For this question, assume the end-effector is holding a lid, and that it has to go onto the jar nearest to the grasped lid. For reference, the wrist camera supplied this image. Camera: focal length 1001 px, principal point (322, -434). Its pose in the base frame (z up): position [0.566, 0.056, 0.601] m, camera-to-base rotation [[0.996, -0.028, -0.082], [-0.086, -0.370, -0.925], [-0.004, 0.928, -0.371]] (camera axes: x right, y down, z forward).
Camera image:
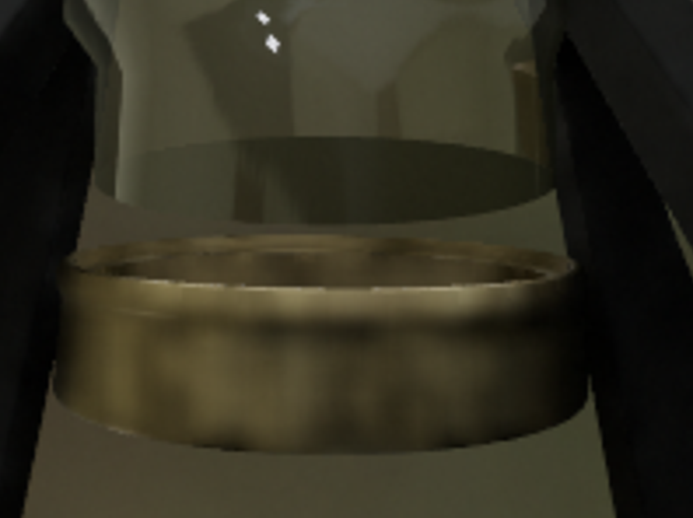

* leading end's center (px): (321, 256)
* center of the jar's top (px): (325, 172)
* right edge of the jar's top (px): (554, 173)
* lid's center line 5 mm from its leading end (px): (321, 323)
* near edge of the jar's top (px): (325, 228)
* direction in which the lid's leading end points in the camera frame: [0.01, -0.87, 0.50]
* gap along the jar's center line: 7.8 mm
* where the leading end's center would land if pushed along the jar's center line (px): (321, 160)
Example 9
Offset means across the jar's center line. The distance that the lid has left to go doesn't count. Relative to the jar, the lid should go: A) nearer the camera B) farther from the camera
A
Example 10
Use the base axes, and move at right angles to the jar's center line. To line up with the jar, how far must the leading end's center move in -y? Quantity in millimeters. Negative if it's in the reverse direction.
-6.1
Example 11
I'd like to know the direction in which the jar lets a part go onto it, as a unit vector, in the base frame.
[0.00, 0.00, -1.00]
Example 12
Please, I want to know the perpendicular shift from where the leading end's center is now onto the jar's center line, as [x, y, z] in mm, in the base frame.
[0.8, 6.1, 0.0]
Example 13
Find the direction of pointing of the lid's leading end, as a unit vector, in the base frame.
[-0.01, -0.14, -0.99]
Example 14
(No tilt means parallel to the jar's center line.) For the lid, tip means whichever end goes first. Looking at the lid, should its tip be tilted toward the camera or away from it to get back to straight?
toward
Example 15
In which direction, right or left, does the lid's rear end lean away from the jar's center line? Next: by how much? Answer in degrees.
0 degrees
